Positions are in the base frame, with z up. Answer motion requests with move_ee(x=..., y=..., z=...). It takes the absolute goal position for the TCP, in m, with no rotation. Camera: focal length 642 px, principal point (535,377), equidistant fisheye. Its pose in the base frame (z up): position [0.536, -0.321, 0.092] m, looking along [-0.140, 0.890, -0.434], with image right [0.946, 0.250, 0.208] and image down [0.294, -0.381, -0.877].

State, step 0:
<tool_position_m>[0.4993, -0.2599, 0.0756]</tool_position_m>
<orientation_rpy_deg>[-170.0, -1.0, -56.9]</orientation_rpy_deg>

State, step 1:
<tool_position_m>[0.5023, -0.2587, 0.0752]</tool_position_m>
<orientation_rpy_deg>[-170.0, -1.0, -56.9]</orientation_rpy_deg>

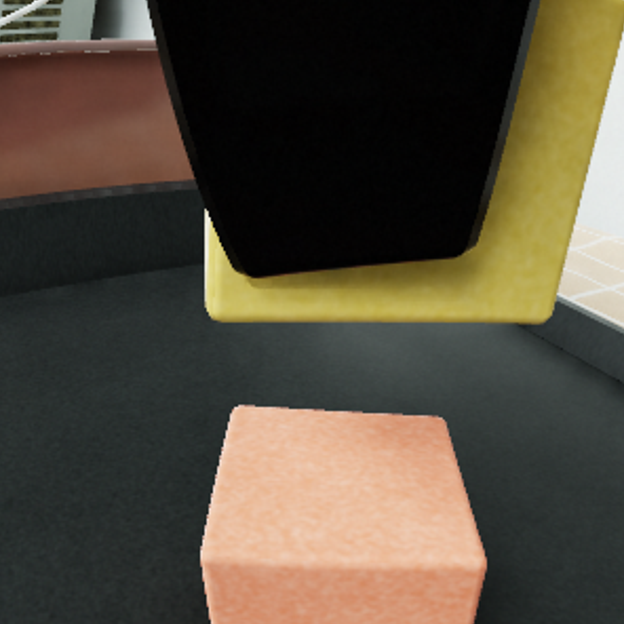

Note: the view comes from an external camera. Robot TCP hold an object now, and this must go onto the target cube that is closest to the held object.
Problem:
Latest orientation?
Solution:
[-170.0, -1.0, -56.9]

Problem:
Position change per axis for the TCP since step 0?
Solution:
[0.0030, 0.0012, -0.0004]

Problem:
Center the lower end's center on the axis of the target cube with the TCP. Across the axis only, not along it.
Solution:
move_ee(x=0.5030, y=-0.2587, z=0.0752)
